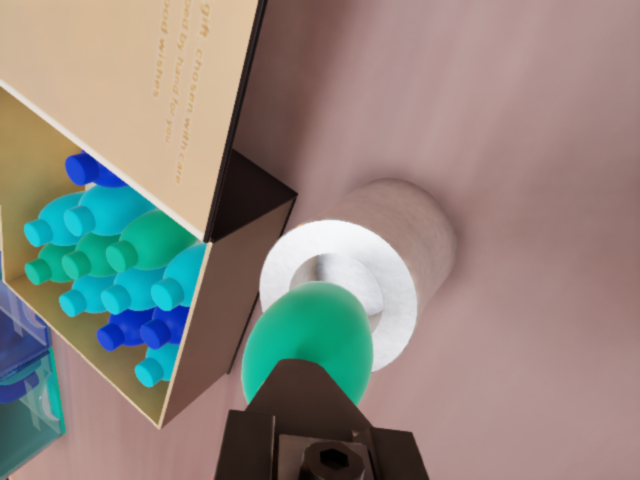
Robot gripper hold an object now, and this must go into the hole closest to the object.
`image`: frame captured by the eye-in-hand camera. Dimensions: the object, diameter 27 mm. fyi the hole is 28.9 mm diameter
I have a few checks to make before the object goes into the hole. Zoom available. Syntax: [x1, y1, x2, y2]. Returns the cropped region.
[210, 180, 450, 420]
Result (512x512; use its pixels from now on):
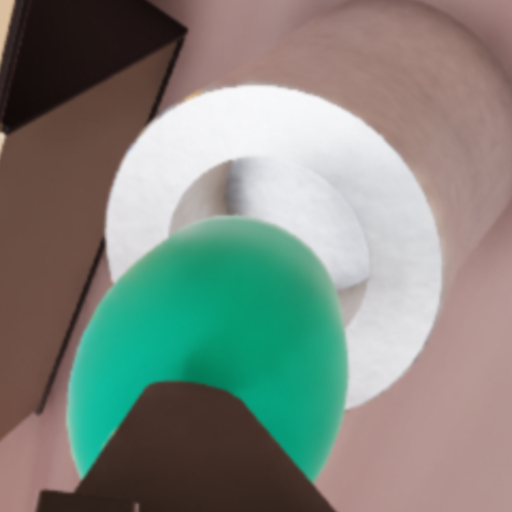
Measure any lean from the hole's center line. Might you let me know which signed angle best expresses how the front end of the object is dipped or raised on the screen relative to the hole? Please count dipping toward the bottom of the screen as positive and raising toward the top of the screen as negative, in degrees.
-3°
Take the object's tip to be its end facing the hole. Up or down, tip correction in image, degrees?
Down 3°
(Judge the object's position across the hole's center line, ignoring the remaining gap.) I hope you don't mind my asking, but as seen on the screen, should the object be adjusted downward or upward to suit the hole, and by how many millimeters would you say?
Downward, 3 mm
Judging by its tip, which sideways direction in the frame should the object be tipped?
Right
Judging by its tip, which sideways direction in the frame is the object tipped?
Left
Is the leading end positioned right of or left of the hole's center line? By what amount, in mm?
4 mm right
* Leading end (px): (240, 306)
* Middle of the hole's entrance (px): (265, 257)
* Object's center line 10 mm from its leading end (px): (223, 347)
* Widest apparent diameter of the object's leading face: 204 px
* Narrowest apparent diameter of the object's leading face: 181 px
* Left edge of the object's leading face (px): (141, 299)
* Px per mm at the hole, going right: 7.0
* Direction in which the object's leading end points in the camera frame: [0.18, -0.28, 0.94]
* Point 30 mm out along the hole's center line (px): (186, 348)
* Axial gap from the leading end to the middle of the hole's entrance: 24 mm
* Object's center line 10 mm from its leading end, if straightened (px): (210, 342)
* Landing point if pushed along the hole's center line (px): (296, 238)
